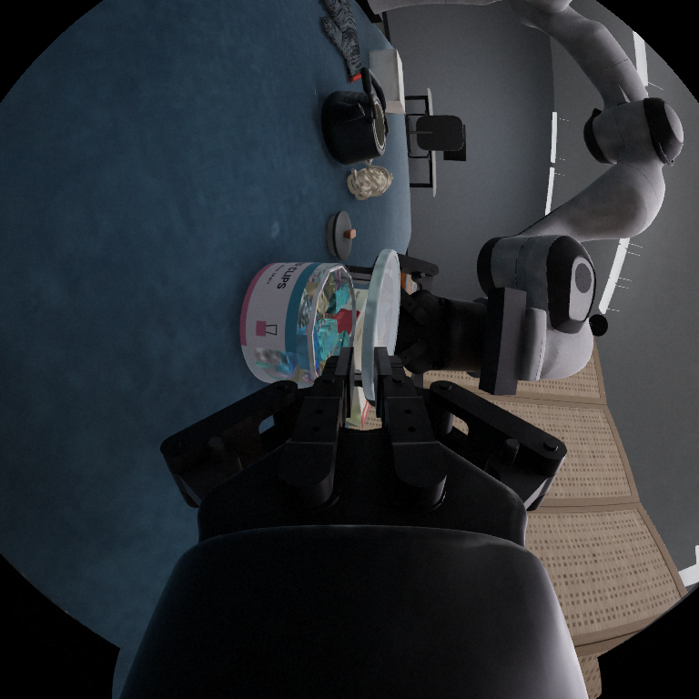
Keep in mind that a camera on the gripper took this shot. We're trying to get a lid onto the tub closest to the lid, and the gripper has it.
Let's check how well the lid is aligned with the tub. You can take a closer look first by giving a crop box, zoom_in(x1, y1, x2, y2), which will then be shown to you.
zoom_in(200, 180, 460, 440)
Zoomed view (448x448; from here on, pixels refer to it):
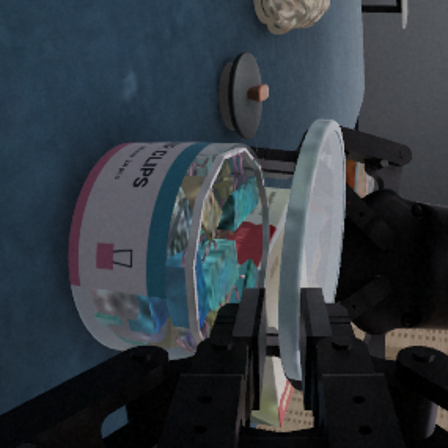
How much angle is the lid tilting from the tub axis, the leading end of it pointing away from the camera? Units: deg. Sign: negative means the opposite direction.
-1.3
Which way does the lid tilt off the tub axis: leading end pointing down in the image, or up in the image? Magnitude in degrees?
up, 1.4°
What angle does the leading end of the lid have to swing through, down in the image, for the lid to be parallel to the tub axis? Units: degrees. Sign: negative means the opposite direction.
1.4
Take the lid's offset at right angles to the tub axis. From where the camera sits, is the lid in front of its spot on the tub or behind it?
in front
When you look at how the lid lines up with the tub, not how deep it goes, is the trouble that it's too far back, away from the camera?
No
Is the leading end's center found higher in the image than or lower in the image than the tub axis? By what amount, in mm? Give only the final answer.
higher, 5.9 mm
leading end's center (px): [311, 249]
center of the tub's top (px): [239, 257]
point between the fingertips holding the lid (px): [283, 325]
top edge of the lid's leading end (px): [324, 123]
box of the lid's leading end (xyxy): [277, 119, 333, 377]
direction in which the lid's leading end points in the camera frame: [-0.96, -0.13, 0.27]
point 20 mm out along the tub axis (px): [284, 261]
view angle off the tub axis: 70.7°
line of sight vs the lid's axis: 80.0°
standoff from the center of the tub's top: 33.5 mm
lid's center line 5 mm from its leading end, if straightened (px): [324, 250]
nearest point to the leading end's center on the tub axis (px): [315, 264]
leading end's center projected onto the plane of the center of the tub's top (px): [231, 243]
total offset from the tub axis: 12.3 mm
